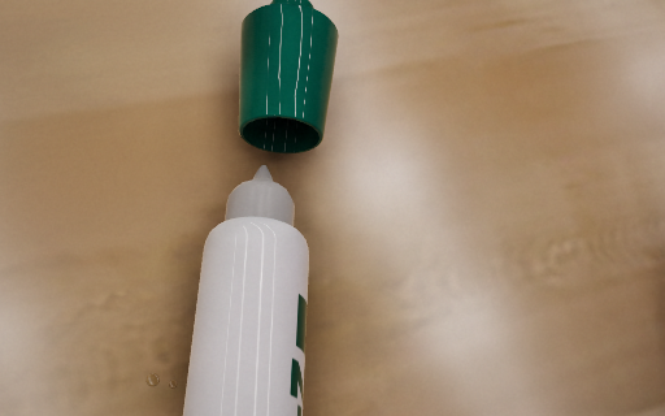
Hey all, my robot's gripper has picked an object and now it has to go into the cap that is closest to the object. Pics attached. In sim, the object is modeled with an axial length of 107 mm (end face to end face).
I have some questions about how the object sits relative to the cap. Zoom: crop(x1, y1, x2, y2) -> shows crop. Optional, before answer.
crop(90, 30, 430, 370)
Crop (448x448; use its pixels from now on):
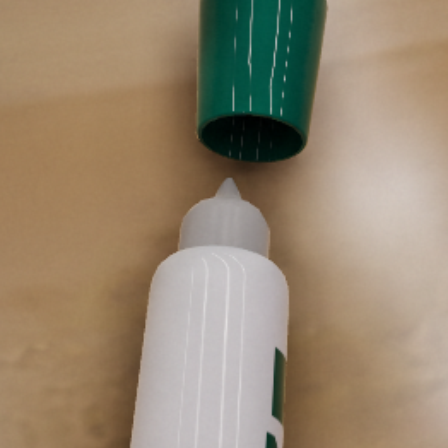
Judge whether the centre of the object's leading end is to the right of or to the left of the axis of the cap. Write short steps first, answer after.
Leading end at (229, 180), cap at (252, 139)
Gap along the axis ≈ 4.5 mm
Pushed straight in, it lands at (232, 150)
Its miss has a component of 18.8 px to the left
Scale that way ≈ 7.35 px/mm
Offset = 18.8 / 7.35 = 2.6 mm
Answer: left
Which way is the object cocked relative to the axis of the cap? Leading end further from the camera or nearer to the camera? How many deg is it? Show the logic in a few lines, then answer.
If it were straight, the object would be seen about 66° from end-on
It's seen about 55° from end-on
Its tail end leans 66 - 55 = 11° nearer to the camera, so its leading end points further from the camera
Answer: further, 11°
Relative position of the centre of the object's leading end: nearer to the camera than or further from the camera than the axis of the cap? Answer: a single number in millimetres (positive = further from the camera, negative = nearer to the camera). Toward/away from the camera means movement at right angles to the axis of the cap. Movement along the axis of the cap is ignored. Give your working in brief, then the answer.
Leading end at (229, 180), cap at (252, 139)
Gap along the axis ≈ 4.5 mm
Pushed straight in, it lands at (232, 150)
Its miss has a component of 12.8 px further from the camera
Scale that way ≈ 3.25 px/mm
Offset = 12.8 / 3.25 = 3.9 mm
Answer: 3.9
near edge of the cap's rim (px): (254, 115)
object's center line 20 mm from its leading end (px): (218, 310)
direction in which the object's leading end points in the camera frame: [0.02, -0.85, 0.53]
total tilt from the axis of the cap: 10°
